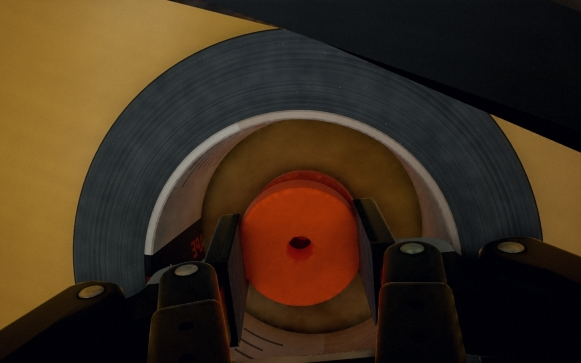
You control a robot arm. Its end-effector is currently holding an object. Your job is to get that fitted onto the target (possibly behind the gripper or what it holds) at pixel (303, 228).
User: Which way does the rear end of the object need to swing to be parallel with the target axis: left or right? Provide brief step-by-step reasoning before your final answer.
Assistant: Leading end at (299, 236)
10 mm back along its center line: (300, 249)
If it were straight, that would be at (297, 245)
The difference has a component of 3.4 px right
At about 3.54 px/mm, that's 3.4 / 3.54 = 1.0 mm
Its rear end leans asin(1.0 / 10) = 6° that way, so its leading end points left
Final answer: left
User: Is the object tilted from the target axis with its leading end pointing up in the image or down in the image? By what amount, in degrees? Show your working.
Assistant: Leading end at (299, 236)
10 mm back along its center line: (300, 249)
If it were straight, that would be at (297, 245)
The difference has a component of 4.1 px down in the image
At about 3.46 px/mm, that's 4.1 / 3.46 = 1.2 mm
Its rear end leans asin(1.2 / 10) = 7° that way, so its leading end points up in the image
Final answer: up, 7°
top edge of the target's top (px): (303, 172)
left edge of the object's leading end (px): (239, 237)
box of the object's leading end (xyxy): [239, 178, 359, 291]
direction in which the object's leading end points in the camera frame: [-0.01, -0.25, 0.97]
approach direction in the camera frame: [0.09, -0.13, 0.99]
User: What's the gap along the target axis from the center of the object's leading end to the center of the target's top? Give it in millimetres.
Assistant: Unclear from nearly end-on: about 0 to 15 mm. A side view would help.
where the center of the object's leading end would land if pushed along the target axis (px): (302, 229)
